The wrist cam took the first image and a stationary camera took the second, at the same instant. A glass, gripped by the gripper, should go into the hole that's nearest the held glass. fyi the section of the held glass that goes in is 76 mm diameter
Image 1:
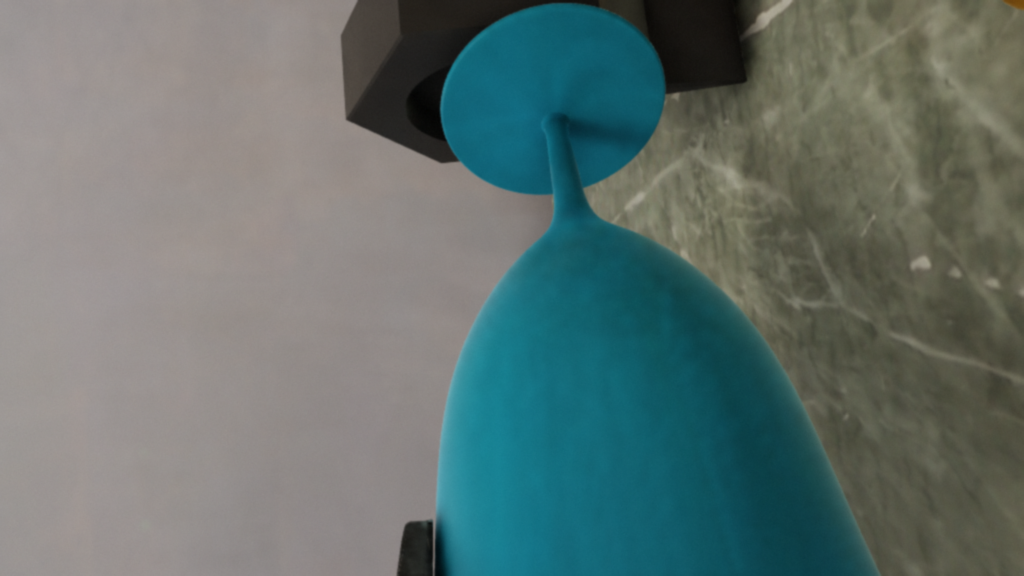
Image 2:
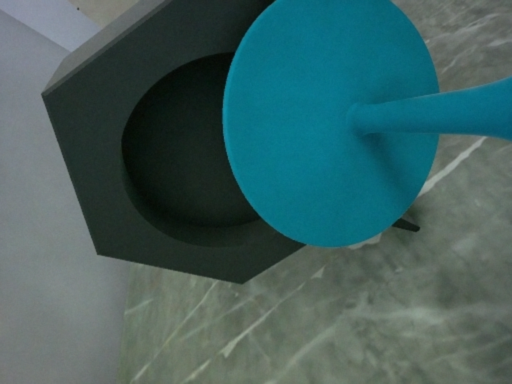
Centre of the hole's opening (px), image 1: [503, 105]
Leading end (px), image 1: [552, 109]
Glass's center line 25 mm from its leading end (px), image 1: [562, 158]
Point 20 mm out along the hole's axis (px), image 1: [508, 153]
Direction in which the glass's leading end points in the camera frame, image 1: [-0.08, -0.79, 0.61]
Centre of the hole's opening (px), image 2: [234, 164]
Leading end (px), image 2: [342, 120]
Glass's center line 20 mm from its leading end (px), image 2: [391, 117]
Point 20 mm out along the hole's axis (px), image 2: [246, 195]
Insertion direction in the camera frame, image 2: [-0.23, -0.55, 0.80]
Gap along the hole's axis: 20 mm
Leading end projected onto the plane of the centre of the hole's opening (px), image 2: [319, 97]
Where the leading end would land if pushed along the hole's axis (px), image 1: [546, 56]
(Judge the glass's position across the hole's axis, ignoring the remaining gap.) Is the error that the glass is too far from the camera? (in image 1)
No
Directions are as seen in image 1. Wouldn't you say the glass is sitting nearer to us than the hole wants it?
Yes
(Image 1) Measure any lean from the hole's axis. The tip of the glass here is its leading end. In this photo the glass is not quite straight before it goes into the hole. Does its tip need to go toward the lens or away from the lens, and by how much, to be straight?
Toward the lens, 27.5°
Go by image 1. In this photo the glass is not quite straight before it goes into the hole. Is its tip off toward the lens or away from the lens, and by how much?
Away from the lens, 27.5°
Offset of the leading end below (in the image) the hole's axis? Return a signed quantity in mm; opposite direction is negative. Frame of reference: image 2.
-22
